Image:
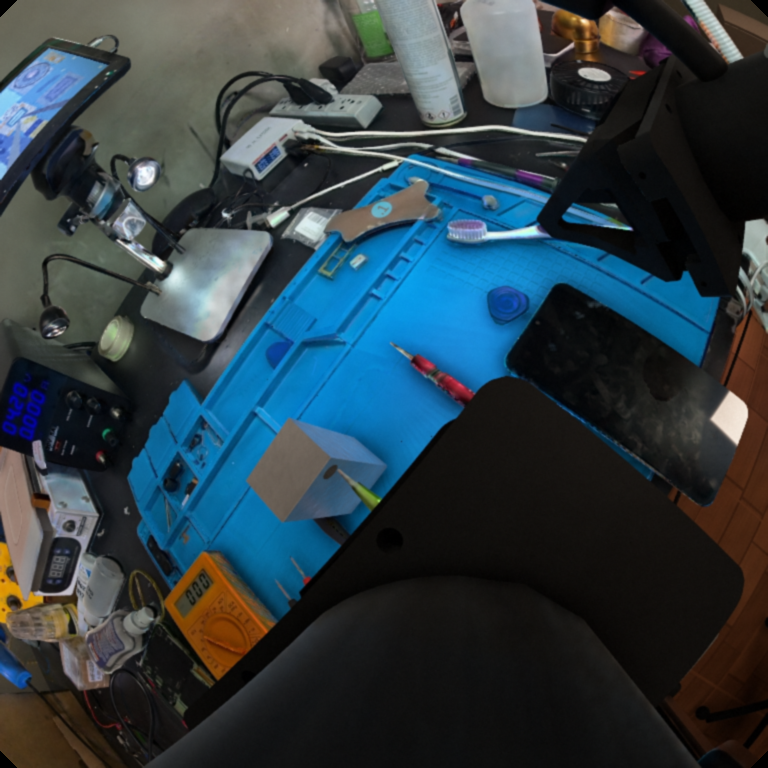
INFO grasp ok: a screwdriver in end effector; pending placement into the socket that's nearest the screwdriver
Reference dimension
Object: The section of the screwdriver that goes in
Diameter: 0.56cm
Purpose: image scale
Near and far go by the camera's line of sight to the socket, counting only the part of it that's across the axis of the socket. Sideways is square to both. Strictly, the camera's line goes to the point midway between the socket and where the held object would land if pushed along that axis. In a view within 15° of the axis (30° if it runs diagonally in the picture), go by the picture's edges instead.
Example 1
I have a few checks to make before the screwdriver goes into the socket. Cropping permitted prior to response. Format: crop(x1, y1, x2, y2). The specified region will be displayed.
crop(300, 440, 400, 540)
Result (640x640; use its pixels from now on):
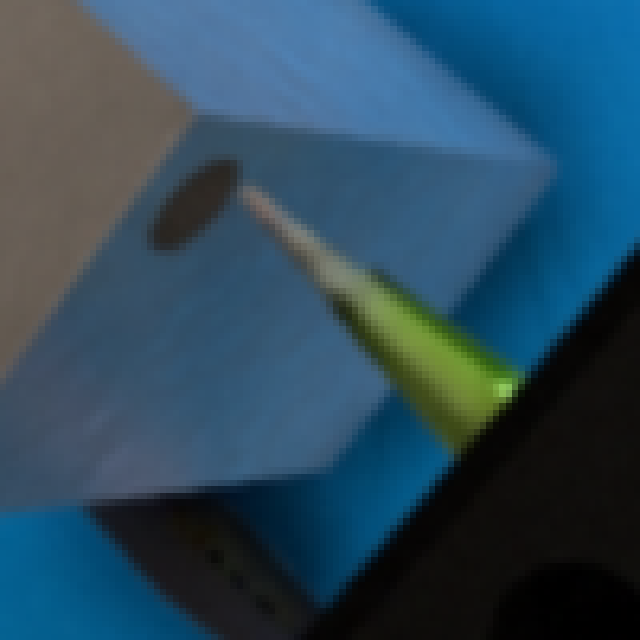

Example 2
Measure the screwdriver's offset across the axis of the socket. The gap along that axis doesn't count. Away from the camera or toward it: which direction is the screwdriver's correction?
Away from the camera.

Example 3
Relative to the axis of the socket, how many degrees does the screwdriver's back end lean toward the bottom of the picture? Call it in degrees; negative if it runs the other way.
1

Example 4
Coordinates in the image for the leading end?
(243, 190)

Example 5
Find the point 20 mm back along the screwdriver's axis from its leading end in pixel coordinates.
(445, 378)

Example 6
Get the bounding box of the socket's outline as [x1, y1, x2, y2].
[149, 158, 240, 252]

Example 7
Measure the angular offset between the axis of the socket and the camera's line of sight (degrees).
67°

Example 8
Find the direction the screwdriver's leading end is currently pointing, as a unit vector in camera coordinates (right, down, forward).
[-0.72, -0.55, 0.42]

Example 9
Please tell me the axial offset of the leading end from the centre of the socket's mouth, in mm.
3 mm

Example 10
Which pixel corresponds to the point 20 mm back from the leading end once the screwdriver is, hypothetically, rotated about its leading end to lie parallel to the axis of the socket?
(448, 374)

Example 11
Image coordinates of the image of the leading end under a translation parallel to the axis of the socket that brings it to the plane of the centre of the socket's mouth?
(215, 163)

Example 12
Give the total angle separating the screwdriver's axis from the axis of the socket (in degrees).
1°
